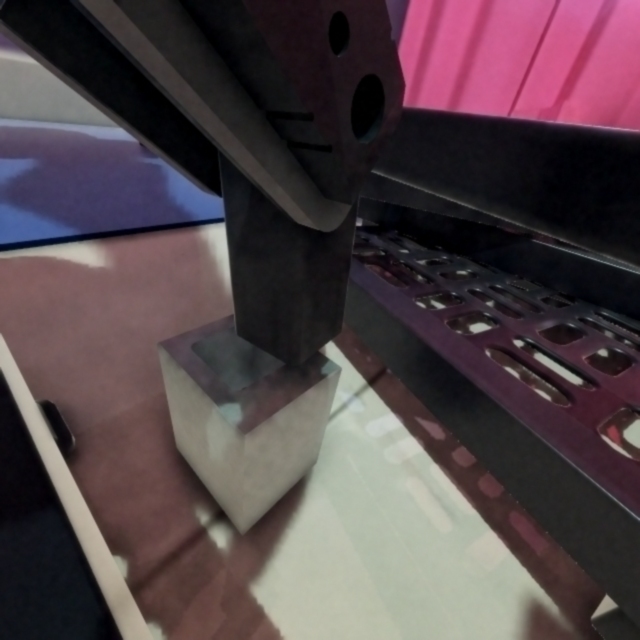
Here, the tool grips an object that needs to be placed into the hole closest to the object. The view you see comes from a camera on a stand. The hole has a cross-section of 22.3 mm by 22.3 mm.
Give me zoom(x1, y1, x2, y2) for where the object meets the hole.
zoom(130, 160, 420, 450)
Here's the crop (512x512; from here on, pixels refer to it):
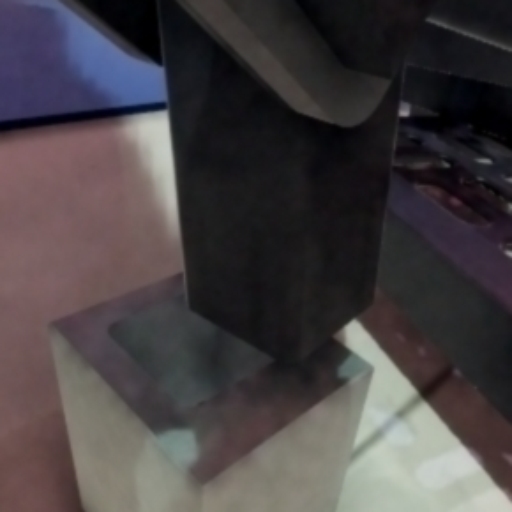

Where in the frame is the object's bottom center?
(283, 303)

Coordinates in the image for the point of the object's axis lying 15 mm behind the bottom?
(284, 212)

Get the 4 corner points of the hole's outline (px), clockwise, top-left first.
(101, 327), (217, 279), (302, 344), (187, 412)

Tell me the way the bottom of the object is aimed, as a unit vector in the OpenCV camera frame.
[-0.07, 0.84, 0.53]

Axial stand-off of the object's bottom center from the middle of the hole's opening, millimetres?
8.9 mm

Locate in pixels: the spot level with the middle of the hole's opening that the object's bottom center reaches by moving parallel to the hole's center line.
(277, 347)

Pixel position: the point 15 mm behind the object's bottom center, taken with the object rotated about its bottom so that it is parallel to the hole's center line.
(294, 215)

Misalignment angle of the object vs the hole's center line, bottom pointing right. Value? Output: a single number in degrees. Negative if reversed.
5

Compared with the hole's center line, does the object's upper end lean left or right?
left

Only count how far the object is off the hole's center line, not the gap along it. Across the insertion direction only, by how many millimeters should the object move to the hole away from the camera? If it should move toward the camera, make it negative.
+1.7 mm

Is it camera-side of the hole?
Yes.

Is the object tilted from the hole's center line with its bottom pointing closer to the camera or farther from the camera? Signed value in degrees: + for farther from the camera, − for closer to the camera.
-3

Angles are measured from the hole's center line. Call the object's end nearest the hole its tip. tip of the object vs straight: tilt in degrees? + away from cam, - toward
-3°

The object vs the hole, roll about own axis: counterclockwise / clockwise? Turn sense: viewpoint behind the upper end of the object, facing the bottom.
counterclockwise
